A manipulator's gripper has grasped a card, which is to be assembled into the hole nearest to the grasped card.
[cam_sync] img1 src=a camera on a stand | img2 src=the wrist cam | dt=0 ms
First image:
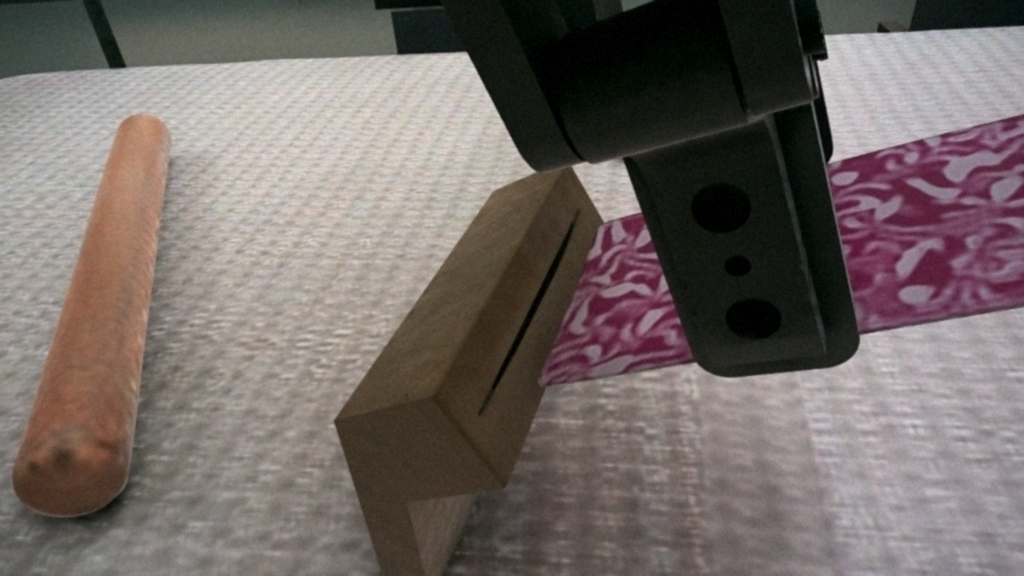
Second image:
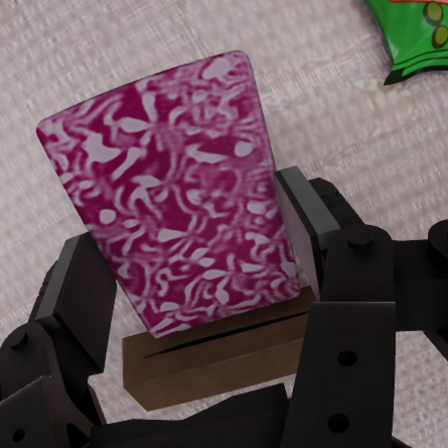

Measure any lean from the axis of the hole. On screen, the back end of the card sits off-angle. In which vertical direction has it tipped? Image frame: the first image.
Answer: Down

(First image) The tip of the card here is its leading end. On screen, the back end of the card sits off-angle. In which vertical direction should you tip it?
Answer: Up

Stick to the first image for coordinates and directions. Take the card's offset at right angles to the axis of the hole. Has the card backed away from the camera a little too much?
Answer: Yes

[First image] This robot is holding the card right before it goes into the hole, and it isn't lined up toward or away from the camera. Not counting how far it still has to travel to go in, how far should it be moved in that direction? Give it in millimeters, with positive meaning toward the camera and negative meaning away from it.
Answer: +1.5 mm

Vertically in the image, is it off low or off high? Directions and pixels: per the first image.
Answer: Low

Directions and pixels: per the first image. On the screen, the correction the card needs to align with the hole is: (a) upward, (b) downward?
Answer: (a) upward

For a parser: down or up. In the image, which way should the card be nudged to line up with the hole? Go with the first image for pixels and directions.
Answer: up

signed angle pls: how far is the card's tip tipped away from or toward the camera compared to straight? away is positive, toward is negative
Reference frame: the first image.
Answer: -4°

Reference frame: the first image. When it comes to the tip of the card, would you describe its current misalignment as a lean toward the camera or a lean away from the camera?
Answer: Toward
